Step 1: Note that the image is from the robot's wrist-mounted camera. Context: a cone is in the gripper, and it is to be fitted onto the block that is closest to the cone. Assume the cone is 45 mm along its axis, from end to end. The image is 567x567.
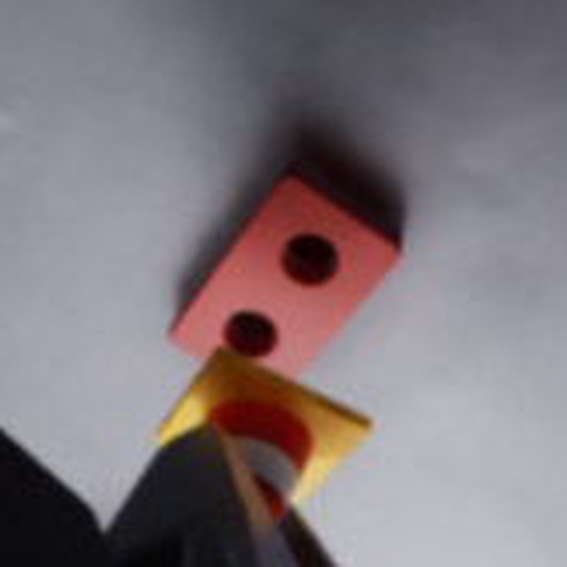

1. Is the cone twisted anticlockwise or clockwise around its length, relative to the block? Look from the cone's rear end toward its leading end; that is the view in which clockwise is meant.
anticlockwise
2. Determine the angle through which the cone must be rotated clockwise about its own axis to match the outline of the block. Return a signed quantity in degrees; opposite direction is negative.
4.0
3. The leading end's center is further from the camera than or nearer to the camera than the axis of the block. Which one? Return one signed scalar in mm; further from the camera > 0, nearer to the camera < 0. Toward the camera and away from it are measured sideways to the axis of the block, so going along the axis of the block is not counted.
6.4
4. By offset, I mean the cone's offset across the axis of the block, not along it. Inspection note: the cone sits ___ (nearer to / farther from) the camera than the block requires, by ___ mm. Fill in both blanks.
Farther from, 6.4 mm
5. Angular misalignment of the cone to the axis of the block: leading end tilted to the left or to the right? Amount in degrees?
right, 0.5 degrees
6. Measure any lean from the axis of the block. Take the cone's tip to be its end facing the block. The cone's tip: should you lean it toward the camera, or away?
away
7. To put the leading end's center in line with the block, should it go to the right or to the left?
left
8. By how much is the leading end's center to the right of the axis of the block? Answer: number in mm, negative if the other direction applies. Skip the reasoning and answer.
3.0
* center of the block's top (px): [279, 298]
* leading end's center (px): [261, 425]
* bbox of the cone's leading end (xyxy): [156, 342, 374, 497]
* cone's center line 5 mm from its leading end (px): [254, 448]
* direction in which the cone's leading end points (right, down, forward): [0.21, -0.80, 0.57]
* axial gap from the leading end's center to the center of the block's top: 29.5 mm
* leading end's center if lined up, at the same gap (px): [252, 391]
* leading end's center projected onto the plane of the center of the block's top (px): [287, 331]
